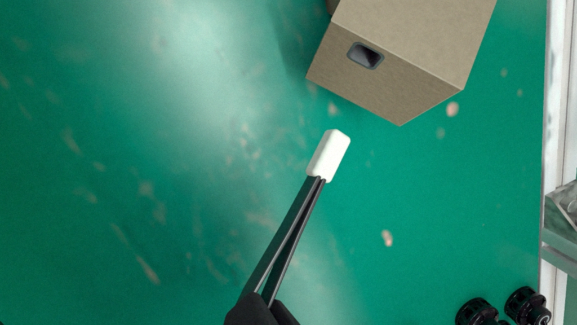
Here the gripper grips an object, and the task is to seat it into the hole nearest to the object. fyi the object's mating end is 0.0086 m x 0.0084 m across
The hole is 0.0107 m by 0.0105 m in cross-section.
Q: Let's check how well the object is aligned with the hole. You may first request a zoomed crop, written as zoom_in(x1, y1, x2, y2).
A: zoom_in(270, 10, 490, 230)
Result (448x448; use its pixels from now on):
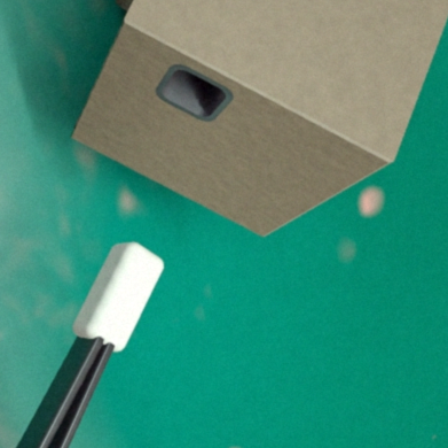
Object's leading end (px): [140, 250]
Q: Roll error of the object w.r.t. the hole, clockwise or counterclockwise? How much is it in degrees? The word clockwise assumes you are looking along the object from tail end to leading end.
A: Clockwise, 17 degrees
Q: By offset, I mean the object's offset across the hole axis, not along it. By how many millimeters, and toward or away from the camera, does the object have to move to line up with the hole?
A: 4 mm toward the camera.
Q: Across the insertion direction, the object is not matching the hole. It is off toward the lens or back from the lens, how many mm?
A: Back from the lens, 4 mm.
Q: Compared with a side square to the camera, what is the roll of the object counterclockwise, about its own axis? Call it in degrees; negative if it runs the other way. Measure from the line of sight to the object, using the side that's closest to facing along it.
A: -25
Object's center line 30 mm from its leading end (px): [66, 398]
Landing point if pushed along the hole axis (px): [203, 112]
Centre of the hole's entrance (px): [192, 94]
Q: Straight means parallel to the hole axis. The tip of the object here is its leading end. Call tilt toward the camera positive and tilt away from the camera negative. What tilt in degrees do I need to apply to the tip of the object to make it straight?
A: -4°
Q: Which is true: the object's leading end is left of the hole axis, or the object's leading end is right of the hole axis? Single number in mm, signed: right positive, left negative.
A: 3
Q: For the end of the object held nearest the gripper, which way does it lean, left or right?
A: left
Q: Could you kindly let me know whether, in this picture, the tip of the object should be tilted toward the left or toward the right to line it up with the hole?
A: The tip should be tilted toward the left.
